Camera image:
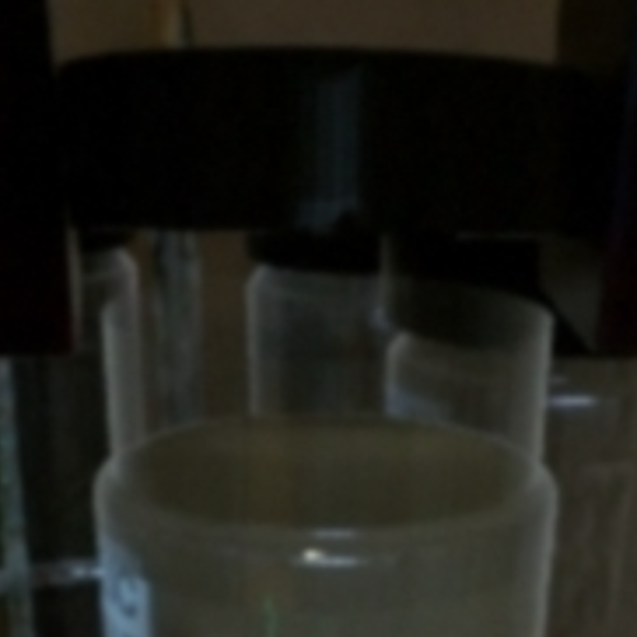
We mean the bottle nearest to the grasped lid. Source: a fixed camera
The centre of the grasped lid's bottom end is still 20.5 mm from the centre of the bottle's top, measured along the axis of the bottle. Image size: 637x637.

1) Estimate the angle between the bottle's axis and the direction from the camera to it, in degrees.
73°
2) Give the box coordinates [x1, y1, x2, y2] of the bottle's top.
[97, 406, 549, 540]
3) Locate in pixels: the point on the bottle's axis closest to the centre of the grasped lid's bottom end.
[327, 232]
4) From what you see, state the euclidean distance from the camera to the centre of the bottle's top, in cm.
14.0 cm
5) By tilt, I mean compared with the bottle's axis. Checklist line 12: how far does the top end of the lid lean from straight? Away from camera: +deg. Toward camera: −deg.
8°
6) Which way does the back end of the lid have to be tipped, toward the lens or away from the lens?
Toward the lens
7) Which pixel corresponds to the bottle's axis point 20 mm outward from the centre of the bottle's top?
[327, 237]
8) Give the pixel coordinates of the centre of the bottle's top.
[325, 463]
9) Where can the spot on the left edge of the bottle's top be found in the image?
[97, 461]
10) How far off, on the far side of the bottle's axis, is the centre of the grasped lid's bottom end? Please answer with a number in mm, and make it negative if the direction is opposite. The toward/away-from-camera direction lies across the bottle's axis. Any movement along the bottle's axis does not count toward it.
0.1
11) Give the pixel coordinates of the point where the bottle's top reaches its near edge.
[325, 540]
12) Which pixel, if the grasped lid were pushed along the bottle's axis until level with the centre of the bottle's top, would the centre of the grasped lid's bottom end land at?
[323, 463]
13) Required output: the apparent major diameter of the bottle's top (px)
451 px
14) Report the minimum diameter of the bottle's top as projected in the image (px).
134 px
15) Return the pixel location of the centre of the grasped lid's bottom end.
[324, 231]
